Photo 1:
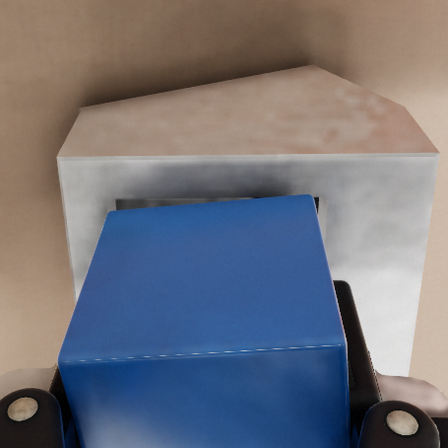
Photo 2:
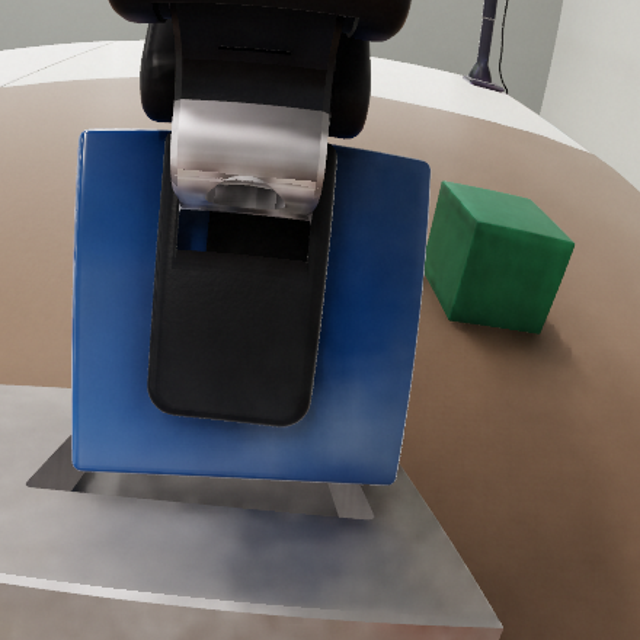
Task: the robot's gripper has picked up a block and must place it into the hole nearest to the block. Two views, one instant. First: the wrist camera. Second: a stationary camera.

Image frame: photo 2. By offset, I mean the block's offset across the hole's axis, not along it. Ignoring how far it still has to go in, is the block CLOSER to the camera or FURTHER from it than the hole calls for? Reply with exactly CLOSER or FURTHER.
CLOSER
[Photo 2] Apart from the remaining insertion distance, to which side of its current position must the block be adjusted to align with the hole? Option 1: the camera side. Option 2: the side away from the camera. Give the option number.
2
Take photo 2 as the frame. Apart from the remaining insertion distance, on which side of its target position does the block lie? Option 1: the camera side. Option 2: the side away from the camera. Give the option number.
1
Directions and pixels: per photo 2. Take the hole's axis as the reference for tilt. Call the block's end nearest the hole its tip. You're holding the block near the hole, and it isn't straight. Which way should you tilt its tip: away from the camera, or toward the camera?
away
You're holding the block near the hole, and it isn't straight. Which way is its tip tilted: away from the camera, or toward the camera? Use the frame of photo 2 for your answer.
toward
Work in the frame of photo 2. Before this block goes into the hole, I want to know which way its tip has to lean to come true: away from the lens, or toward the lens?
Away from the lens
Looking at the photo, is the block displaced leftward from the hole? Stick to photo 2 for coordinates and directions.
No
